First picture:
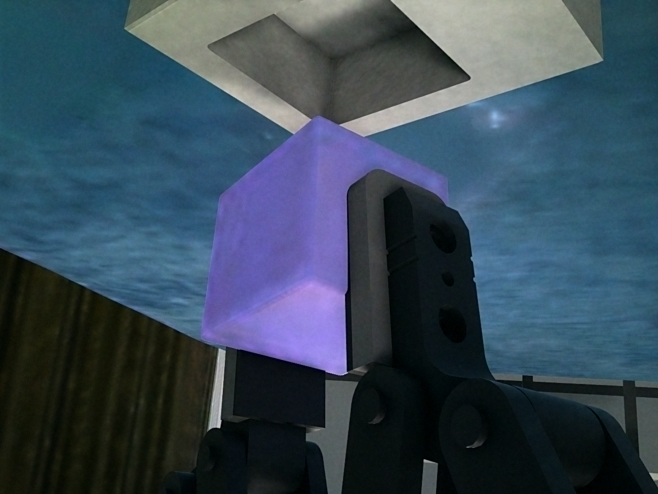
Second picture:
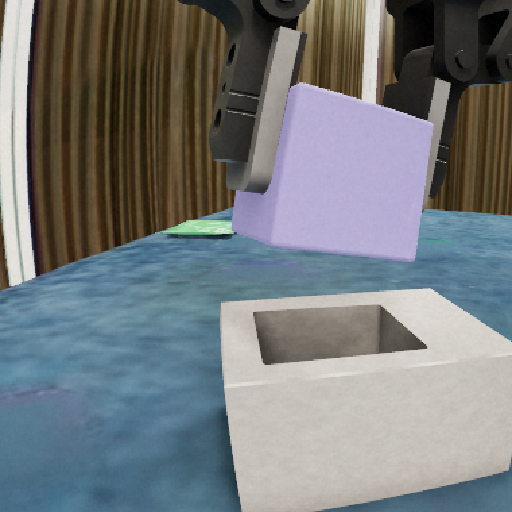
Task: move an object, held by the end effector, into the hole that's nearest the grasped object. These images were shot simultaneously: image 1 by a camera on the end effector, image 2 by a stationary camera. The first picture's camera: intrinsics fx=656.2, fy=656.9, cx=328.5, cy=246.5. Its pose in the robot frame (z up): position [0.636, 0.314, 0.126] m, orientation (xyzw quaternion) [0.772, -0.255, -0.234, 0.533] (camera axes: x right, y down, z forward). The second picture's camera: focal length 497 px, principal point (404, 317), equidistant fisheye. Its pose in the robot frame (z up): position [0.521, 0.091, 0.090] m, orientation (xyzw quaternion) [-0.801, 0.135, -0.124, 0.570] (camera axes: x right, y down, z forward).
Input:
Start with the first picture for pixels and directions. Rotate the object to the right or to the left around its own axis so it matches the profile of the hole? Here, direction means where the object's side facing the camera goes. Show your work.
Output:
Across its leading end, its midline runs from (260, 156) to (390, 212)
Matched to the hole, that would run from (273, 147) to (377, 219)
So it's rolled about 14° to the left
=> Right

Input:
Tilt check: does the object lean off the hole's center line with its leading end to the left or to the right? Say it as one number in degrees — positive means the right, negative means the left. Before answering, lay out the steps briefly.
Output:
Leading end at (329, 186)
30 mm back along its center line: (328, 310)
If it were straight, that would be at (316, 318)
The difference has a component of 10.1 px to the right
At about 4.9 px/mm, that's 10.1 / 4.9 = 2.1 mm
Its tail end leans asin(2.1 / 30) = 4° that way, so its leading end points to the left
=> -4

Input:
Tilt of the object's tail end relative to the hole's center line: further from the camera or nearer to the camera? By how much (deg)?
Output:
10 degrees nearer

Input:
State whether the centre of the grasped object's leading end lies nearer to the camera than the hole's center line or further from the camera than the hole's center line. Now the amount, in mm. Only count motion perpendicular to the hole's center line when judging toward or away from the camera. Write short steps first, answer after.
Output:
The first picture: leading end at (329, 186), hole at (338, 63)
The second picture: leading end at (315, 245), hole at (330, 328)
Let g be the gap along the axis, d the offset away from the first picture's camera, and s the offset to the right in the first picture
s ≈ 0.7 mm
In the first picture it looks 26.3 mm out along the axis: 0.83 g + 0.56 d = 26.3
In the second picture it looks 21.3 mm out along the axis: 0.94 g - 0.3 d - 0.17 s = 21.3
Solving: g = 25.6 mm, d = 9.0 mm
=> 9.0 mm further

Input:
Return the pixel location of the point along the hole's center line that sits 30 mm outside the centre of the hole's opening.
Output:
(326, 187)

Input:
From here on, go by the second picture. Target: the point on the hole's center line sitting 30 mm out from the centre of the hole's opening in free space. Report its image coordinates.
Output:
(331, 224)

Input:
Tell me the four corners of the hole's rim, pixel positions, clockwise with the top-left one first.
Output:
(250, 312), (379, 302), (429, 348), (263, 365)

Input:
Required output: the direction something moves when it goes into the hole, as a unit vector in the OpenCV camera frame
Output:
[-0.04, 0.95, 0.32]

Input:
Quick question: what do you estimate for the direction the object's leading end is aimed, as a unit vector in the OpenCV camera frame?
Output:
[-0.17, 0.97, 0.18]

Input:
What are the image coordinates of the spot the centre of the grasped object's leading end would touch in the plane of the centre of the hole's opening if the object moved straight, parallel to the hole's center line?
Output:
(316, 339)

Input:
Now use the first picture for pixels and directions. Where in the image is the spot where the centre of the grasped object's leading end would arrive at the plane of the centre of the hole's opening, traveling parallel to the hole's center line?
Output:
(339, 86)
